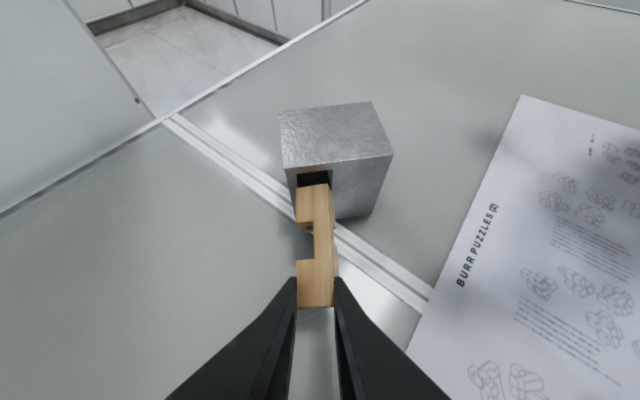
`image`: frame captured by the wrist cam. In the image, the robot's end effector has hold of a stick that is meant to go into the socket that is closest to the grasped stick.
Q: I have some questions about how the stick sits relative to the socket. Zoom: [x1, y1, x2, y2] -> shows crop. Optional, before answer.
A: [200, 140, 400, 340]
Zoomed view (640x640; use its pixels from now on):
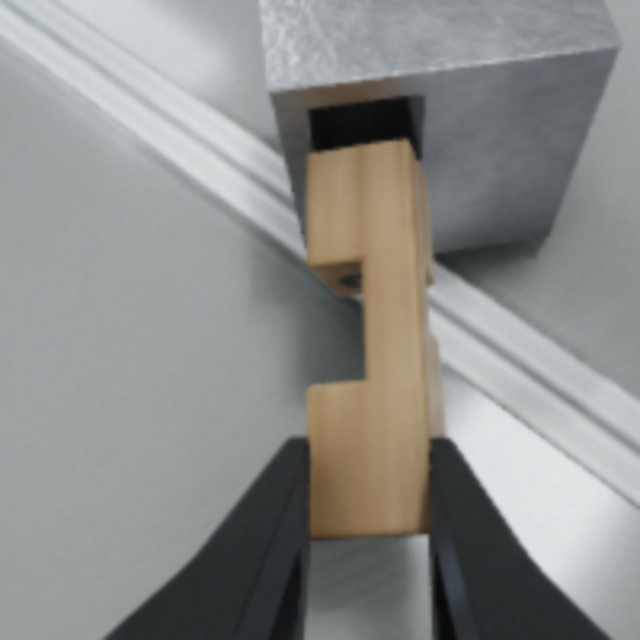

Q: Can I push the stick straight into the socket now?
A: Not yet. Tilt the stick's tail end 7° right and 6° to the near side, pivoting on its leading end. Twist it 13° clockwise, as seen from its tail end. Move the stick 5.2 mm to the near side. Then slide it straight in.

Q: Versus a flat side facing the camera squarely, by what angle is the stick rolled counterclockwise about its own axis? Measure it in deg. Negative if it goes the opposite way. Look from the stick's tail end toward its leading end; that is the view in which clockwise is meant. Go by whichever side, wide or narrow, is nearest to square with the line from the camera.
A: 13

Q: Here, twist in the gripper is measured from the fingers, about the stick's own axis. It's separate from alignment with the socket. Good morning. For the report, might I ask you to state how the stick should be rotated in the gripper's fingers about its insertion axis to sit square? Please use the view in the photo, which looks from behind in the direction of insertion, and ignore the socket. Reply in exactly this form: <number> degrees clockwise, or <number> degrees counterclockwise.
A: 13 degrees clockwise

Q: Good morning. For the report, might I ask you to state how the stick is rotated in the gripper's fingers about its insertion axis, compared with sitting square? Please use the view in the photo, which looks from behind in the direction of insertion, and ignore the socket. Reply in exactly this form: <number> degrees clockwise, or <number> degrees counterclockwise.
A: 13 degrees counterclockwise
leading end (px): x=369, y=166
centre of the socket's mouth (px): x=367, y=137
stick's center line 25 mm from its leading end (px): x=374, y=297
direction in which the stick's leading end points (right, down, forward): [-0.04, -0.90, 0.43]
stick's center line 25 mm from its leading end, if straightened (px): x=390, y=289
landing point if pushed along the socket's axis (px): x=367, y=154
